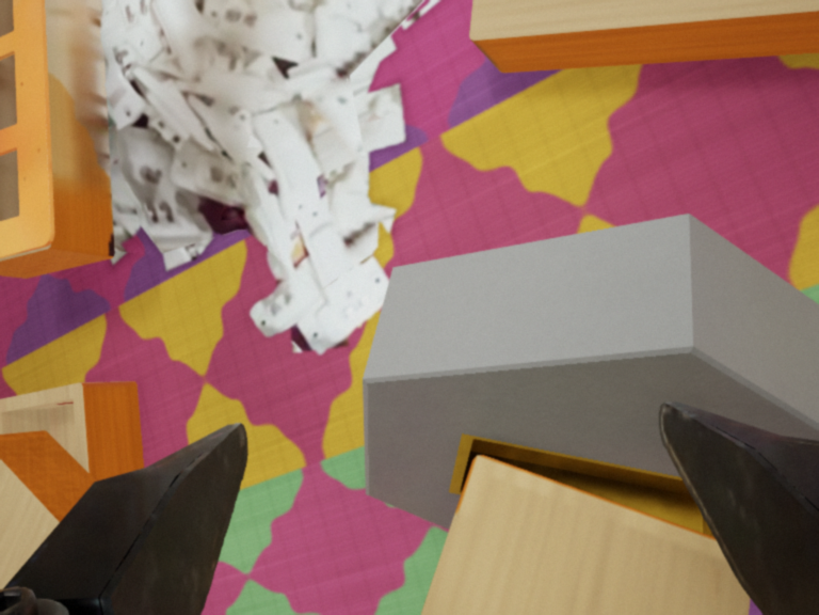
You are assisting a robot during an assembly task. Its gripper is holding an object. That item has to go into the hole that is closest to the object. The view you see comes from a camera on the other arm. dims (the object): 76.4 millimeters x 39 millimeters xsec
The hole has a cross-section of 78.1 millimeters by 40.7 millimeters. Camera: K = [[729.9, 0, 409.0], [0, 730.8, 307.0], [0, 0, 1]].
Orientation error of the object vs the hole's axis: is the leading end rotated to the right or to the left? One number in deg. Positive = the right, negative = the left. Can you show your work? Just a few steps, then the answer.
Leading end at [593, 520]
20 mm back along its center line: [577, 588]
If it were straight, that would be at [589, 590]
The difference has a component of 12.2 px to the left
At about 3.77 px/mm, that's 12.2 / 3.77 = 3.2 mm
Its back end leans asin(3.2 / 20) = 9° that way, so its leading end points to the right
So: 9

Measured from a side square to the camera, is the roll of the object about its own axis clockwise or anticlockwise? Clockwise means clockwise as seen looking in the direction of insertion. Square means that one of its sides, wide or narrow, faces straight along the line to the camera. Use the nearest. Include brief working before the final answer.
Across its leading end, its midline runs from [469, 475] to [724, 567]
Square to the camera, that would run from [469, 482] to [731, 561]
So it's rolled about 10° clockwise
So: Clockwise

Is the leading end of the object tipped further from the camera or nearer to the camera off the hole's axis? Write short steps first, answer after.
Leading end at [593, 520]
20 mm back along its center line: [577, 588]
If it were straight, that would be at [589, 590]
The difference has a component of 0.7 px further from the camera
At about 1.1 px/mm, that's 0.7 / 1.1 = 0.6 mm
Its back end leans asin(0.6 / 20) = 2° that way, so its leading end points nearer to the camera
So: Nearer
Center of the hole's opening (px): [595, 494]
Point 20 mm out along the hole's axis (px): [591, 561]
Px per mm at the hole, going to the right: 3.5
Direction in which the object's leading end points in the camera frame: [0.34, -0.80, 0.50]
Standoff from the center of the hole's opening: 8.3 mm
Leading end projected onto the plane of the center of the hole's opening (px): [595, 493]
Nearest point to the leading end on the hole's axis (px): [593, 520]
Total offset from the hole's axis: 0.7 mm
